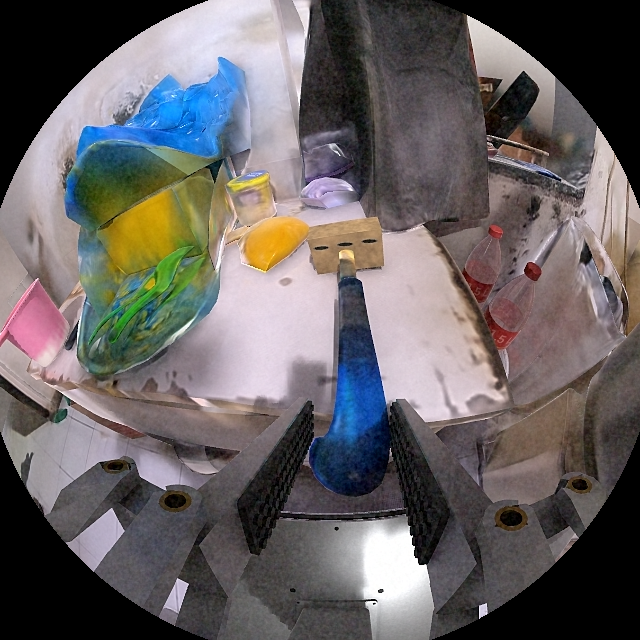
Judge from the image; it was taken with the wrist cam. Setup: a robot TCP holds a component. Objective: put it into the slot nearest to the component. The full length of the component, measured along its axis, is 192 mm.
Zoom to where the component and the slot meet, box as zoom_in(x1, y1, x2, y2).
zoom_in(280, 210, 380, 310)
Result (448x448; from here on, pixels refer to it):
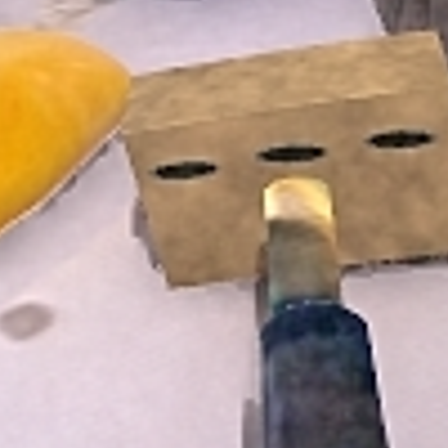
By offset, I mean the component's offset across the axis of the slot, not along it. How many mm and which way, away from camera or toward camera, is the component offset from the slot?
4.6 mm toward the camera.
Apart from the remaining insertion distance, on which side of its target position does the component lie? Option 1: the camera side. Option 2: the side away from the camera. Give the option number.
1
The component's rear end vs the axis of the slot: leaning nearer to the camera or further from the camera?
nearer
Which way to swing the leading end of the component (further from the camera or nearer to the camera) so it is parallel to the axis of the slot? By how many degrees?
nearer, 3°
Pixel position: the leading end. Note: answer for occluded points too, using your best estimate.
(295, 178)
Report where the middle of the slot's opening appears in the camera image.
(292, 154)
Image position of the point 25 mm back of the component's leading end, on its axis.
(302, 244)
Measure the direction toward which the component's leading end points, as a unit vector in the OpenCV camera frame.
[0.04, -0.73, 0.68]
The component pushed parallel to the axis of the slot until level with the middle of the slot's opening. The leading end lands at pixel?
(292, 136)
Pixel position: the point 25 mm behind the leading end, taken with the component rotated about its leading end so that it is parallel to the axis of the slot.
(300, 250)
